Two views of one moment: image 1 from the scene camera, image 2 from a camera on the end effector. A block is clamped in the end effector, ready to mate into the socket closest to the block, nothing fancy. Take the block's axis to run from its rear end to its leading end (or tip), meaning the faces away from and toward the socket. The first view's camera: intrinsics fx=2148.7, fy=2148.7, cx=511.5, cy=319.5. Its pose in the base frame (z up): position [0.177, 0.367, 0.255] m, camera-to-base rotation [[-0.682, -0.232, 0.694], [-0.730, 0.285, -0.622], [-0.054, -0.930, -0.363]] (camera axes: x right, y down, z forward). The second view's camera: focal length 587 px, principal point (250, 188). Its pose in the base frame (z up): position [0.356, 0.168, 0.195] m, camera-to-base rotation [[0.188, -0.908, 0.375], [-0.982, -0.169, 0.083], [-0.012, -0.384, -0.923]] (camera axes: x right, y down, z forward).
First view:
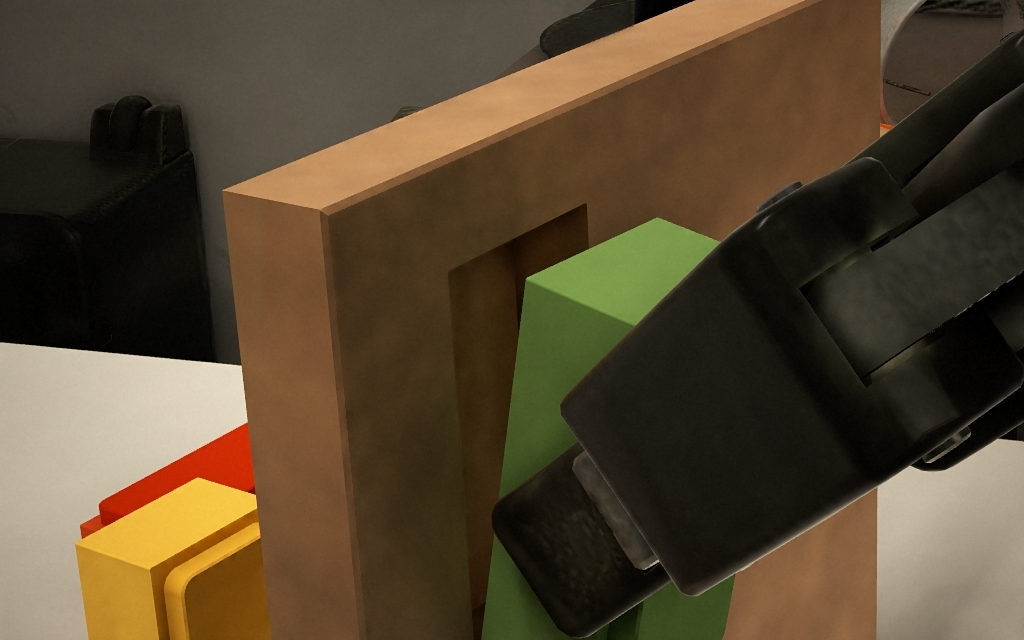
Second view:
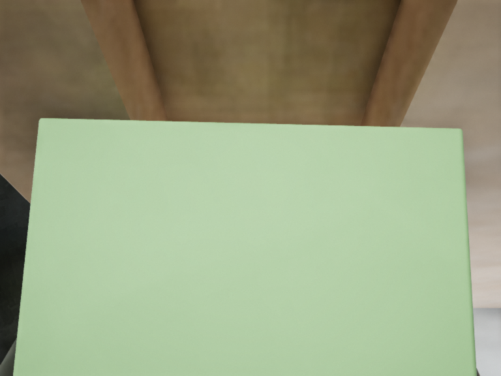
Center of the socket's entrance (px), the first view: (532, 443)
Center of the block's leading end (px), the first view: (566, 446)
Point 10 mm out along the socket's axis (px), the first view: (587, 458)
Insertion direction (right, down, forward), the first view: [-0.80, -0.18, 0.57]
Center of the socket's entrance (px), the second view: (265, 153)
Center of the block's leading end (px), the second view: (247, 202)
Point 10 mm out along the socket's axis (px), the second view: (264, 223)
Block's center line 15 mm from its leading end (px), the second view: (244, 323)
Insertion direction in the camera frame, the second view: [0.01, -0.92, 0.38]
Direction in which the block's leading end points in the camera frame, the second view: [0.02, -0.98, 0.21]
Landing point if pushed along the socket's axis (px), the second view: (248, 145)
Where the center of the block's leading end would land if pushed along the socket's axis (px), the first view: (522, 434)

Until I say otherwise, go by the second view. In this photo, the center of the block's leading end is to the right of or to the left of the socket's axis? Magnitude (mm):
2.3 mm left

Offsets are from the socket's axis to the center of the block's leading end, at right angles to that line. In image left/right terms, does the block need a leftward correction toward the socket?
No

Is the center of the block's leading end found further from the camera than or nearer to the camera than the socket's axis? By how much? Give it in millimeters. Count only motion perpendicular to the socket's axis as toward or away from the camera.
2.4 mm nearer

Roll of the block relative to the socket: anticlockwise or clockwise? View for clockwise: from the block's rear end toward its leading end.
Clockwise

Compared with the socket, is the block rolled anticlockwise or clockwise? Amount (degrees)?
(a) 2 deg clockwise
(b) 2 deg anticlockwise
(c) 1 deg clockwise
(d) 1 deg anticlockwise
a

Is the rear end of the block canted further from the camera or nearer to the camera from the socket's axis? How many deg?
10 deg further

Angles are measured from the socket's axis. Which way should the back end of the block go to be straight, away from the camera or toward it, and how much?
Toward the camera, 10 degrees.

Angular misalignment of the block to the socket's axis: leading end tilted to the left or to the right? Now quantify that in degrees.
1 deg right
